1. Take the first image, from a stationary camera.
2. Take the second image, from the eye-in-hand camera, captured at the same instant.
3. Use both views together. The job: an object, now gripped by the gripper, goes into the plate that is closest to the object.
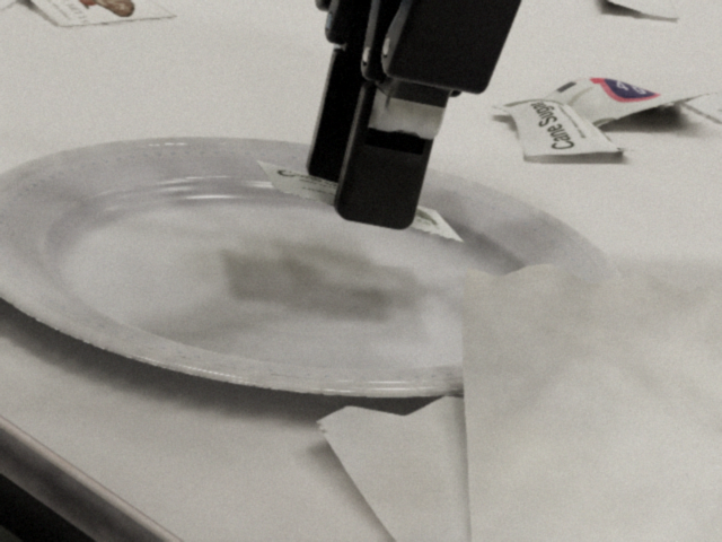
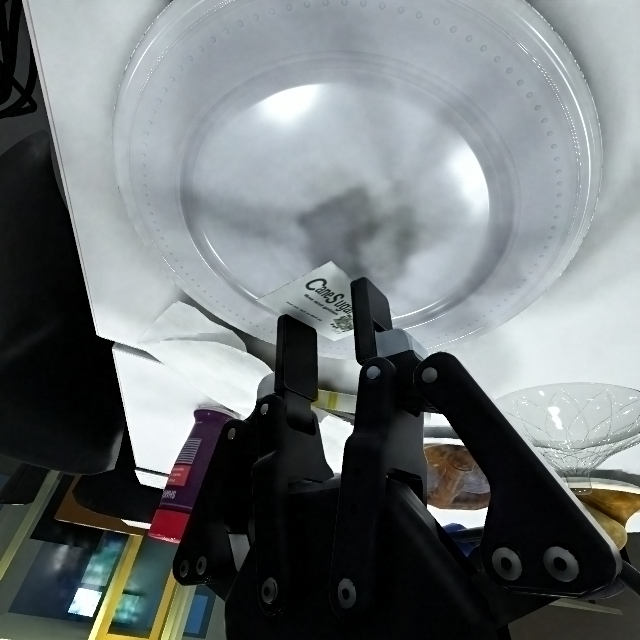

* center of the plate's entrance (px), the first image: (296, 249)
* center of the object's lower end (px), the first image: (357, 202)
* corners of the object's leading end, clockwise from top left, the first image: (251, 160), (434, 212), (467, 245), (275, 191)
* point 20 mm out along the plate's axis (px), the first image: (305, 183)
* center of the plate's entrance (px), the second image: (336, 251)
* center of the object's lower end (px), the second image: (331, 307)
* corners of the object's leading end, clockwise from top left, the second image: (256, 299), (328, 258), (397, 314), (333, 341)
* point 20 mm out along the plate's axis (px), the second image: (330, 285)
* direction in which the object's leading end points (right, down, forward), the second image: [-0.09, -0.86, 0.50]
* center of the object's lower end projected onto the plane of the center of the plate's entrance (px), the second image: (336, 277)
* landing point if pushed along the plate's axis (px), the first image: (349, 264)
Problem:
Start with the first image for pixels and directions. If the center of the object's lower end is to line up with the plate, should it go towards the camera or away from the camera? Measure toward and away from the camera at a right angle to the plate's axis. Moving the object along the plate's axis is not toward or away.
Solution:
away
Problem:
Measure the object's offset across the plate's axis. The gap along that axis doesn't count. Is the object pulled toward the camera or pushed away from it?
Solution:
pulled
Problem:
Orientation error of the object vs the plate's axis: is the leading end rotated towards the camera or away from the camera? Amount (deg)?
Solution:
towards, 10 deg
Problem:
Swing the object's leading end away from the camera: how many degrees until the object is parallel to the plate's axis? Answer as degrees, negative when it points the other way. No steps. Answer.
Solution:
+10
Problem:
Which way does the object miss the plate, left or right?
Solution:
right
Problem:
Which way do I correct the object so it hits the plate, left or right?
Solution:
left
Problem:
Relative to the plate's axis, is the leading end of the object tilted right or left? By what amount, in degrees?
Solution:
left, 11 deg
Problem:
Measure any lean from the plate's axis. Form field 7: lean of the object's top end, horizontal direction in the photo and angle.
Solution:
Right, 11°
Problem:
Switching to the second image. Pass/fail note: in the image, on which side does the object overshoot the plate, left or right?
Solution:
Right
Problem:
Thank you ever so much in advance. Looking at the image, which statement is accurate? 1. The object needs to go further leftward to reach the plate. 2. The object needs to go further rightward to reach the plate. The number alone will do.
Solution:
1
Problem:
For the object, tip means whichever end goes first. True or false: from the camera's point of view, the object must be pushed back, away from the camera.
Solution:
False
